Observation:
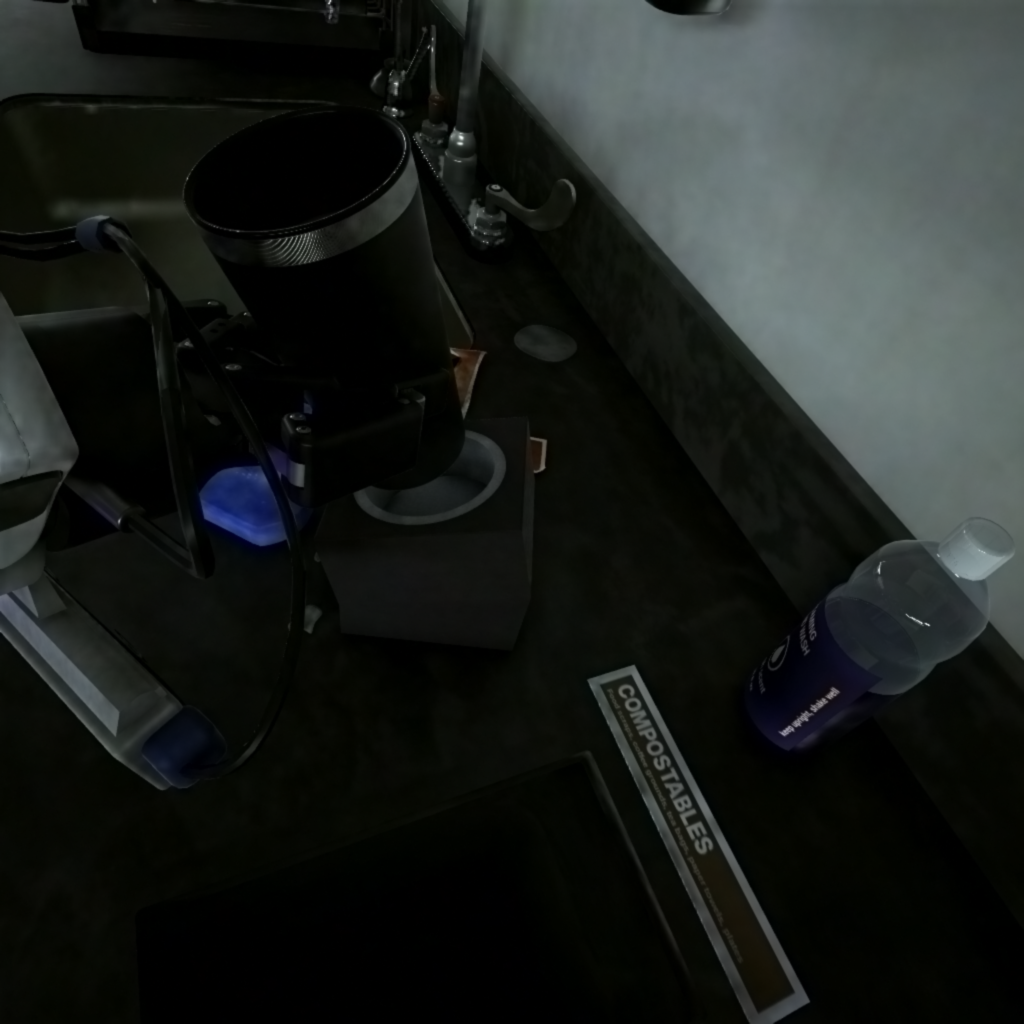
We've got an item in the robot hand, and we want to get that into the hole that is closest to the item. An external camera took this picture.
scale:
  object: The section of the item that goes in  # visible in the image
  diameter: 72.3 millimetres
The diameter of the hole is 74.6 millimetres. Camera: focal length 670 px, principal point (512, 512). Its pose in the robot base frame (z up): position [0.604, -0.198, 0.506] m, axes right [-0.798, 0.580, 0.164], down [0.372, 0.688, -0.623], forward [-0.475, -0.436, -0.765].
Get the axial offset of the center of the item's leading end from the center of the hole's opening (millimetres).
11.8 mm

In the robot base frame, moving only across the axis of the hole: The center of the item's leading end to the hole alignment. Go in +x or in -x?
-x

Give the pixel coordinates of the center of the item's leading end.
(406, 443)

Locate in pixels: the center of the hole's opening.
(429, 472)

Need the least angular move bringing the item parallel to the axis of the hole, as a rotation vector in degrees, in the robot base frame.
[11, -9, -4]

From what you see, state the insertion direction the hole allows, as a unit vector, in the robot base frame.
[-0.12, 0.29, -0.95]

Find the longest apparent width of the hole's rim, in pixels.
132 px

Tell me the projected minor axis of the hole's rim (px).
78 px

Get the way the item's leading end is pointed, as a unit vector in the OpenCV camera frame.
[0.12, 0.55, 0.82]

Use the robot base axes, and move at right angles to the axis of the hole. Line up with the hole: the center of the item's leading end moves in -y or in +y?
+y

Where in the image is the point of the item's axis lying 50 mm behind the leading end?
(382, 381)

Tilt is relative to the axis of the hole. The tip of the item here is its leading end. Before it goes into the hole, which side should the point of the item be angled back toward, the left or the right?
It should be angled back toward the left.

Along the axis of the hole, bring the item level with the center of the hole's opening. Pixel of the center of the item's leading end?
(411, 460)

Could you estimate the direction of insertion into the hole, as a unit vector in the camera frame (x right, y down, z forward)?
[0.11, 0.75, 0.66]

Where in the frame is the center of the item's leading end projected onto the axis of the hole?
(425, 455)

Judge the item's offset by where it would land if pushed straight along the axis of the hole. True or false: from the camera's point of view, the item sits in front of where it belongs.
False

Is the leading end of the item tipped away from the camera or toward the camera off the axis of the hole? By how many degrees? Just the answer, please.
Away, 14°

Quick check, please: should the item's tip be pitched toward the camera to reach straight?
Yes

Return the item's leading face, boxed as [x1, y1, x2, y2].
[349, 399, 465, 491]
